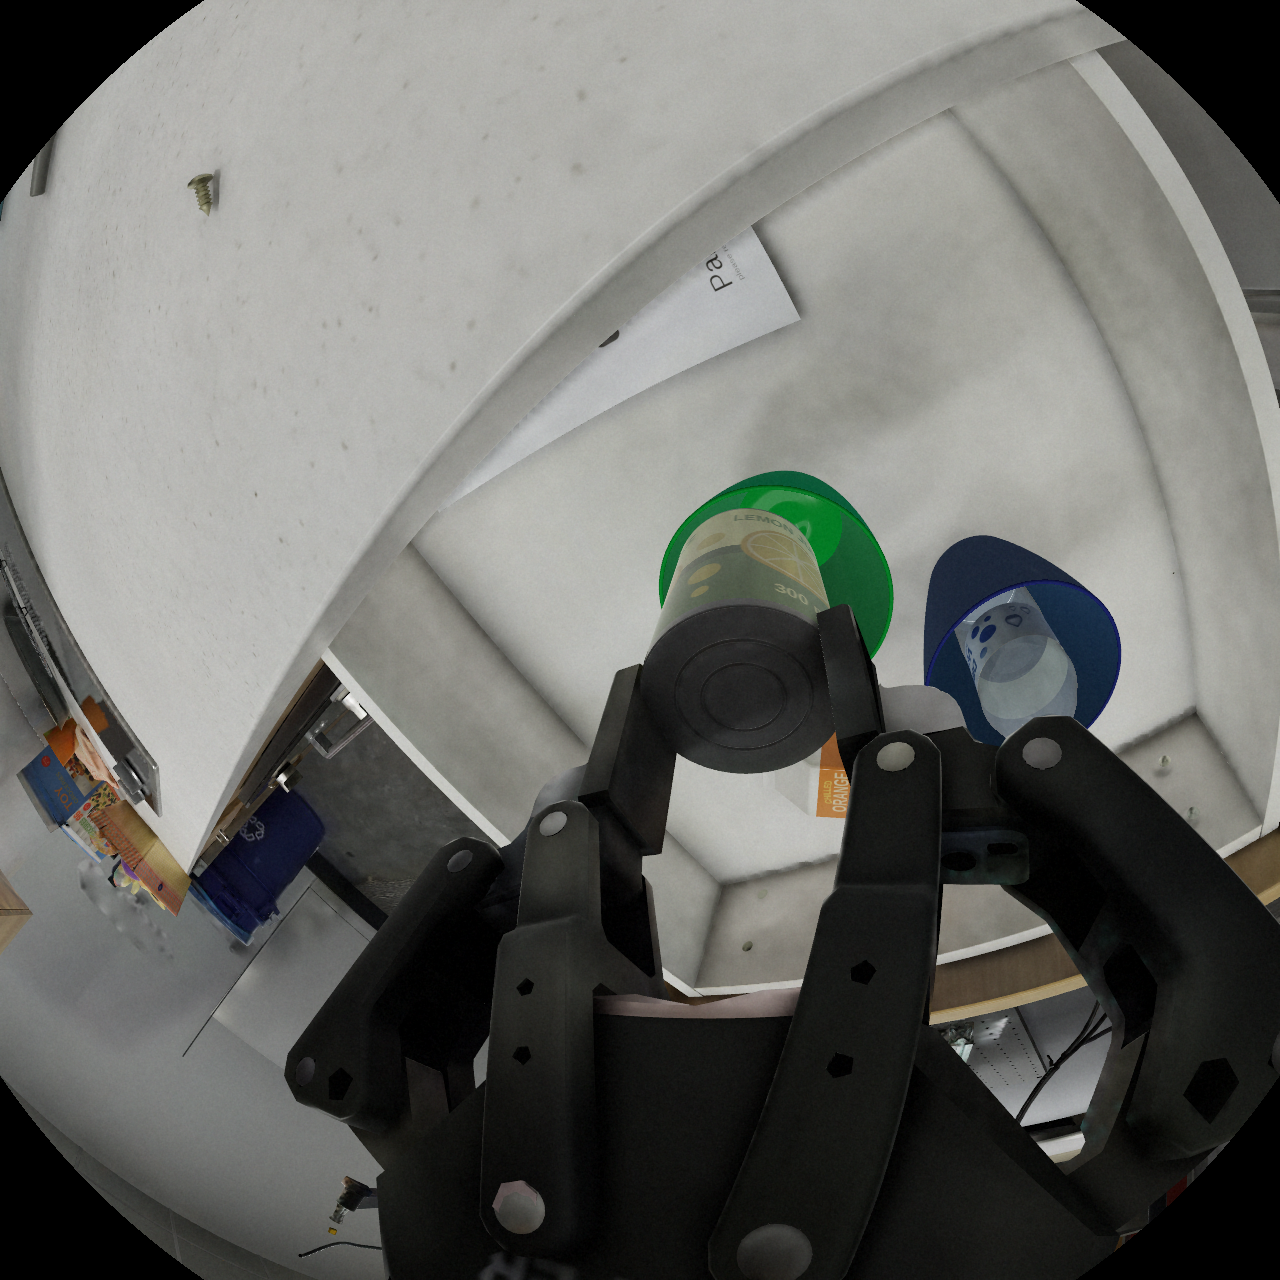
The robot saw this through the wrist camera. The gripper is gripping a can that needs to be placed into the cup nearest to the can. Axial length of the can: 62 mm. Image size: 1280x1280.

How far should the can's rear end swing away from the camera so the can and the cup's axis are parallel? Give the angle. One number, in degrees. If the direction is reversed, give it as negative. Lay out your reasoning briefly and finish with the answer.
If it were straight, the can would be seen about 25° from end-on
It's seen about 24° from end-on
Its rear end leans 25 - 24 = 1° nearer to the camera, so its leading end points further from the camera
Answer: 1
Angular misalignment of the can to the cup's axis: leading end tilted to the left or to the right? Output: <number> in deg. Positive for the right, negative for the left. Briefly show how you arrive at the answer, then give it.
Leading end at [747, 574]
50 mm back along its center line: [745, 666]
If it were straight, that would be at [716, 664]
The difference has a component of 27.6 px to the right
At about 4.5 px/mm, that's 27.6 / 4.5 = 6.1 mm
Its rear end leans asin(6.1 / 50) = 7° that way, so its leading end points to the left
Answer: -7
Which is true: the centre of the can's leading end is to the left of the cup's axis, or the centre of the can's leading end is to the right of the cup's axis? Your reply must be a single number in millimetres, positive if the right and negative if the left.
-10.2
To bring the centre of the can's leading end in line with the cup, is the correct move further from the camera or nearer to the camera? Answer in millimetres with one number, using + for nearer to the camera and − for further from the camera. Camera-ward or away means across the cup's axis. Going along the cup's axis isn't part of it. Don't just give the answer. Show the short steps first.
Leading end at [747, 574], cup at [773, 603]
Gap along the axis ≈ 7.5 mm
Pushed straight in, it lands at [750, 564]
Its miss has a component of 31.2 px nearer to the camera
Scale that way ≈ 2.83 px/mm
Offset = 31.2 / 2.83 = 11.0 mm
Answer: -11.0
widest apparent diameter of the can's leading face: 138 px
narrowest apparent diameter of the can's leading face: 126 px
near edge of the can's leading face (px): [762, 508]
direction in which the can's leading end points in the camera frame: [0.19, -0.52, 0.84]
